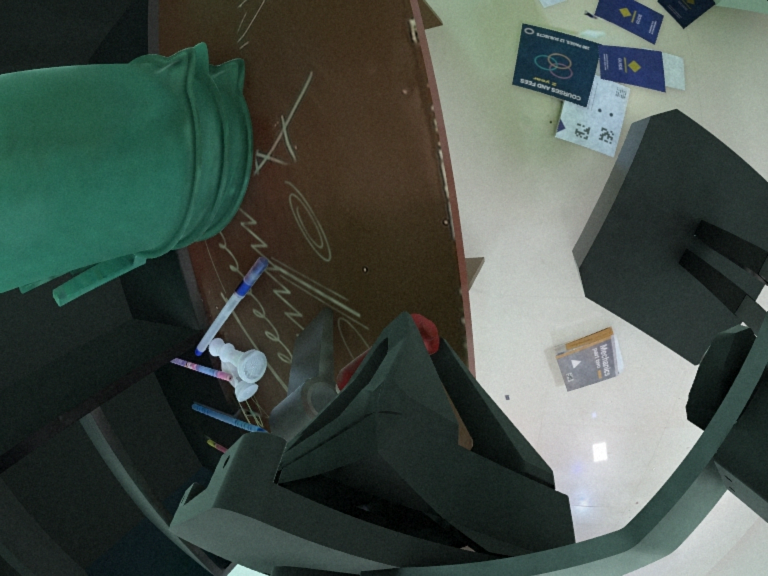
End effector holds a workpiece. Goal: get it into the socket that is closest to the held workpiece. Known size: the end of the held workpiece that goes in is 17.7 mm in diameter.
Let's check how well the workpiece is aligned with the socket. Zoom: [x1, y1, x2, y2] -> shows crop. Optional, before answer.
[270, 350, 370, 450]
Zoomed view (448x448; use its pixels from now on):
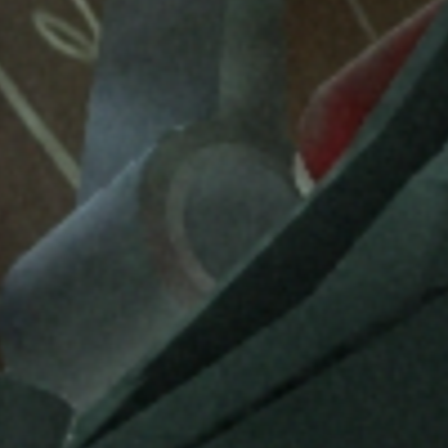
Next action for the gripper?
Tilt the workpiece's rear end 2.8° away from the viewer, pivoting on its leading end. Shift the workpiece 3.7 mm toward the viewer. Then push it straight in.
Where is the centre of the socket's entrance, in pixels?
[251, 230]
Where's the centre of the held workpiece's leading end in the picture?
[324, 176]
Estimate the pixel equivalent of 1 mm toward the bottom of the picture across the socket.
8.2
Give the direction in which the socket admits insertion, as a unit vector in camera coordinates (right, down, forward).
[-0.62, 0.58, 0.53]
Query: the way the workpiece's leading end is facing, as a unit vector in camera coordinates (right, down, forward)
[-0.60, 0.55, 0.58]
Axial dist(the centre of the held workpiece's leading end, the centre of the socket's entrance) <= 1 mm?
No
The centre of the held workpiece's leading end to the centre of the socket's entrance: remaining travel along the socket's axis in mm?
12.7 mm
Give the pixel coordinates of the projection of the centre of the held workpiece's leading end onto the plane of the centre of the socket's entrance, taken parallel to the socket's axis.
[269, 215]
